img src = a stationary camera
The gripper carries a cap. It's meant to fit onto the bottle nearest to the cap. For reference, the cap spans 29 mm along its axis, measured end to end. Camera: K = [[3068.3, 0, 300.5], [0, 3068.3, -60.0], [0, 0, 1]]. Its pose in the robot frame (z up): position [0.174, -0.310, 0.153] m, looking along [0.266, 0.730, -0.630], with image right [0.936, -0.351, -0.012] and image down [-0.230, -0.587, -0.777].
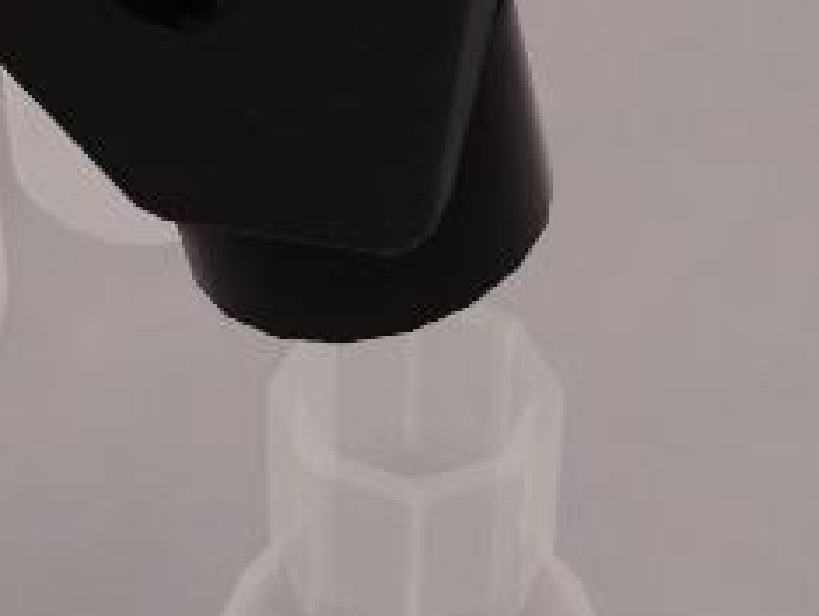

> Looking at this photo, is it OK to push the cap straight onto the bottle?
No. Swing the cap's rear end 11° to the right and 3° nearer to the camera, pivoting on its leading end. Shift the cap 2.3 mm to the right and 8.2 mm nearer to the camera. Then push it straight on.
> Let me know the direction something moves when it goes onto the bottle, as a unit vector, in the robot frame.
[0.00, 0.00, -1.00]
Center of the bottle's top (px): (415,389)
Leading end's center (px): (368,212)
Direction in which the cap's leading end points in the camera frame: [0.20, 0.80, 0.56]
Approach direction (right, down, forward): [0.01, 0.78, 0.63]
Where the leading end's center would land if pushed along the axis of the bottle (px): (368,265)
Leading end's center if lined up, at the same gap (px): (416,336)
